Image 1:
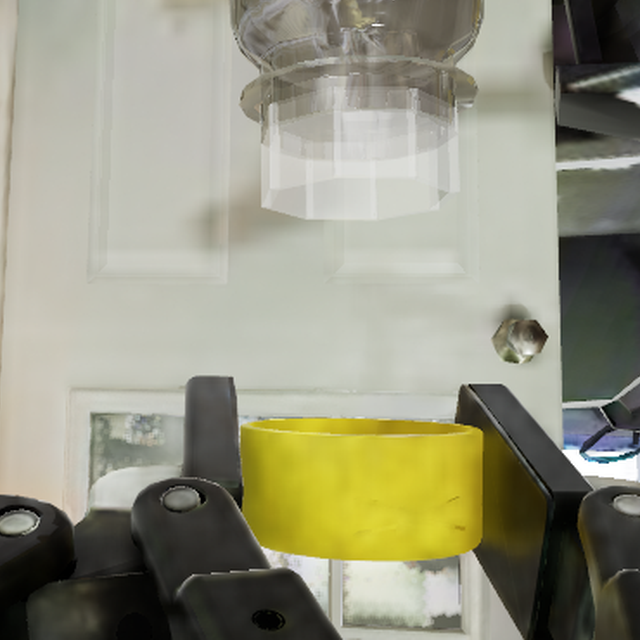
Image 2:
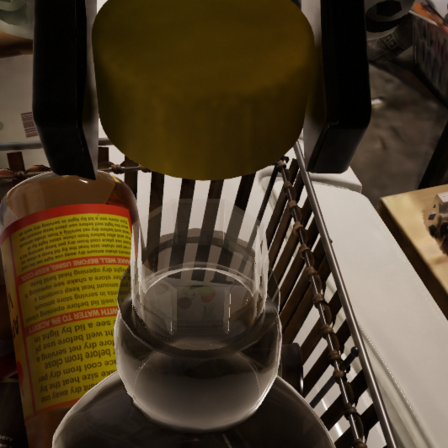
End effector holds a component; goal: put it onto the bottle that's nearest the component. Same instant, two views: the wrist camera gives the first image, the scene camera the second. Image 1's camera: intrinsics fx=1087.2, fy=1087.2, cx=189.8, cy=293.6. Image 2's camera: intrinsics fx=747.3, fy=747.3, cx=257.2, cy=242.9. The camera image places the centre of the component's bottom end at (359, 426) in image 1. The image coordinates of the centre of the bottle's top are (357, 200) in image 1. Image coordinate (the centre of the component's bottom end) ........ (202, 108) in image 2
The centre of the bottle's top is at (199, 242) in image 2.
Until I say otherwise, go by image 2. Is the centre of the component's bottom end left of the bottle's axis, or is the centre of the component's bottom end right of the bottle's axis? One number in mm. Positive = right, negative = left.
0.4
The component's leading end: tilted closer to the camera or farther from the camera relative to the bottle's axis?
farther
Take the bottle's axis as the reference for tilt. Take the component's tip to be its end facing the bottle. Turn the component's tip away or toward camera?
toward
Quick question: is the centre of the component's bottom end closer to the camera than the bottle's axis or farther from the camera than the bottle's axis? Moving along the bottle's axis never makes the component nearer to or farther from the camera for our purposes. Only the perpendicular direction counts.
closer
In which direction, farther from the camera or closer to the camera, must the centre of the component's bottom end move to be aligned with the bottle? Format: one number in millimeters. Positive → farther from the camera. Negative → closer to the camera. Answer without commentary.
1.6
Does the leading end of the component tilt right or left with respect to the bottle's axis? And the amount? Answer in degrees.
left, 1 degree
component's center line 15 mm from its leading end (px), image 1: (358, 531)
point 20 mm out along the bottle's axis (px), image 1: (358, 336)
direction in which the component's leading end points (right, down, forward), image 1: [0.01, -1.00, 0.05]
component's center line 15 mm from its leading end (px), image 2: (204, 32)
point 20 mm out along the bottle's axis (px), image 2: (200, 163)
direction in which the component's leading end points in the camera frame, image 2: [-0.07, 0.64, 0.76]
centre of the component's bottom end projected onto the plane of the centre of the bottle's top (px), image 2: (201, 247)
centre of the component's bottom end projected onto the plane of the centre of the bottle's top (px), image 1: (358, 203)
